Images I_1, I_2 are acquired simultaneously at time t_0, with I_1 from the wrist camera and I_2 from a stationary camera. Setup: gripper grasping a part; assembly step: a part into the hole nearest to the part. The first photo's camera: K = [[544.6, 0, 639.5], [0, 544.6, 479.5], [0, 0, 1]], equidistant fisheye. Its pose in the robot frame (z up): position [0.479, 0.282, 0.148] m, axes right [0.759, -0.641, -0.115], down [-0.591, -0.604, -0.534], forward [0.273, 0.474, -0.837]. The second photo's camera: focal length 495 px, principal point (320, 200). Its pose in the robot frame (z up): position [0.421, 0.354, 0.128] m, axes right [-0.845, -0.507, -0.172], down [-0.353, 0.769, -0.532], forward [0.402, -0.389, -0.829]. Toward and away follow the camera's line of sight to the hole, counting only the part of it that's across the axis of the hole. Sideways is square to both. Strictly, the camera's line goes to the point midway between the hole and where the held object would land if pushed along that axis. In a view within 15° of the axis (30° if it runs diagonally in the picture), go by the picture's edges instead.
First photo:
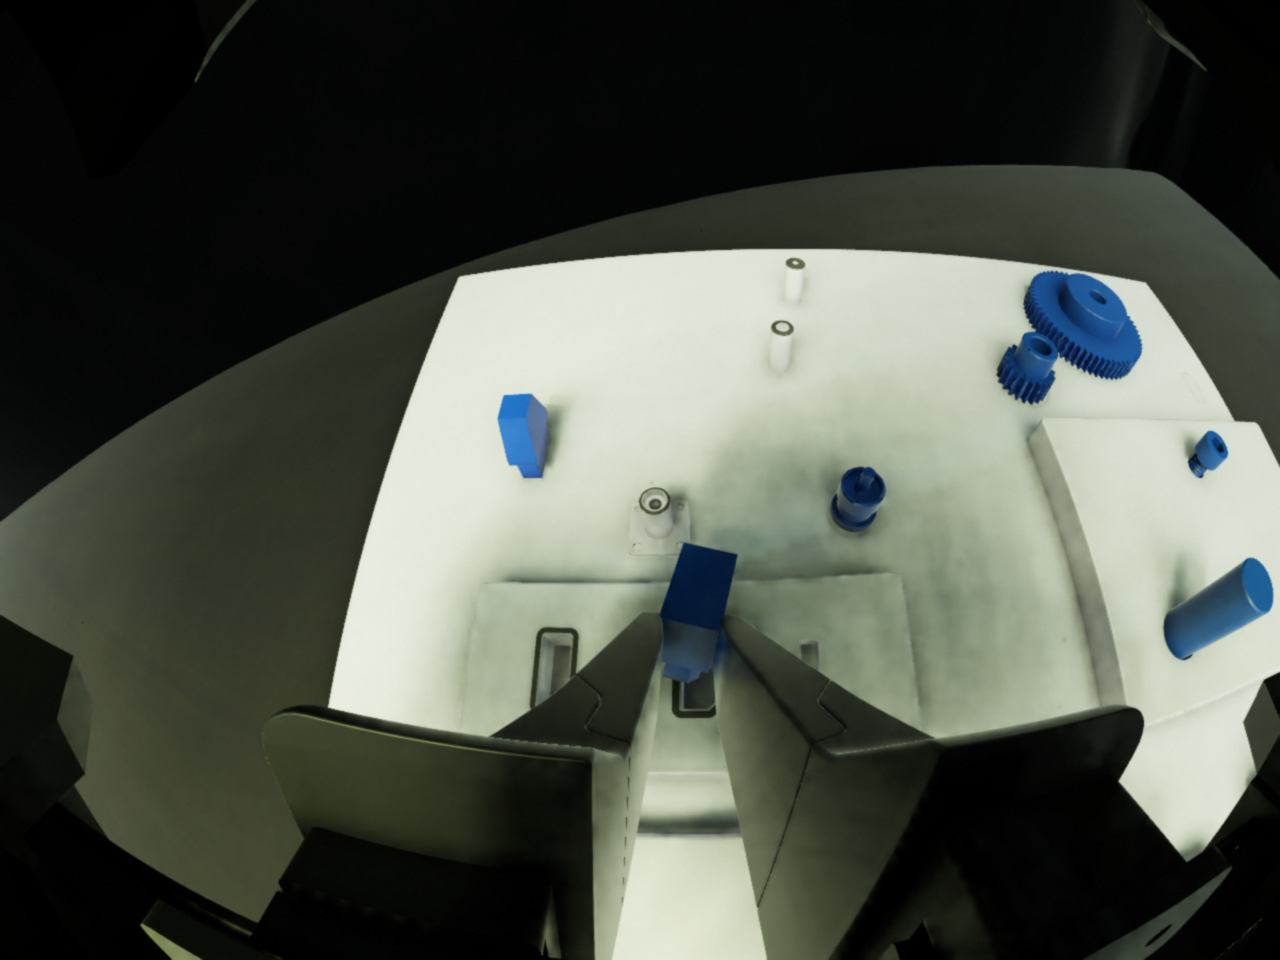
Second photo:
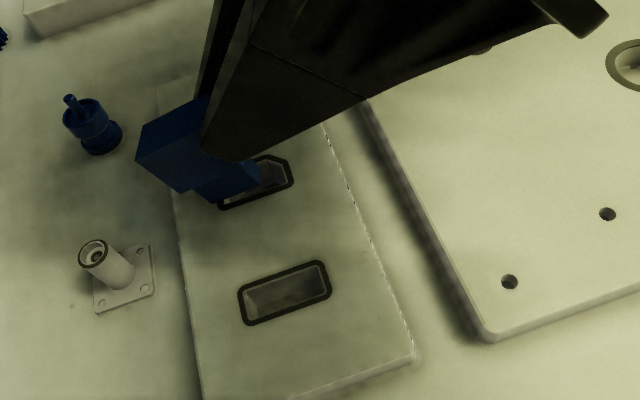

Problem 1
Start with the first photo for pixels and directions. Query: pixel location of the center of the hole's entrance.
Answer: (702, 671)
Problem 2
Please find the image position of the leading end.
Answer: (687, 652)
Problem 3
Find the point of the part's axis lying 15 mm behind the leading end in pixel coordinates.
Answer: (694, 616)
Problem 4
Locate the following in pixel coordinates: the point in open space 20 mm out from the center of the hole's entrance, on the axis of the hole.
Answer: (701, 651)
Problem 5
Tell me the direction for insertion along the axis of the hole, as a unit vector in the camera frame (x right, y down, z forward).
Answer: [0.12, 0.53, 0.84]
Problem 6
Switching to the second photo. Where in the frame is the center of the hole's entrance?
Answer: (251, 179)
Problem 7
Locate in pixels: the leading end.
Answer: (236, 183)
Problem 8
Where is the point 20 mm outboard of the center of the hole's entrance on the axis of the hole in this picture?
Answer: (229, 135)
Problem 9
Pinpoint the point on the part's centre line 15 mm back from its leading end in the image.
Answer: (201, 153)
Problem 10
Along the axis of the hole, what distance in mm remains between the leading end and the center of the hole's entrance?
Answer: 4.7 mm
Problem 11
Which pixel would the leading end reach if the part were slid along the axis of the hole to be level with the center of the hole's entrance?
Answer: (241, 192)
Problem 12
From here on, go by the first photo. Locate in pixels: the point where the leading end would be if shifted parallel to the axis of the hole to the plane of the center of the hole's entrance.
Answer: (688, 657)
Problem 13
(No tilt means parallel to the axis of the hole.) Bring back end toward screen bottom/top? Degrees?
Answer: Toward screen bottom, 18°
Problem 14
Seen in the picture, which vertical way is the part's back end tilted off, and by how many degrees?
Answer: Up, 18°
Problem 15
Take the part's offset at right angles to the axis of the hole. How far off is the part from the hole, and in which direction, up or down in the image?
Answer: 3.9 mm up
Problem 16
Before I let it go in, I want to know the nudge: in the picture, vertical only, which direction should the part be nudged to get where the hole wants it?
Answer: Down
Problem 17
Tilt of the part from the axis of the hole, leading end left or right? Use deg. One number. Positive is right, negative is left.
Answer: -8
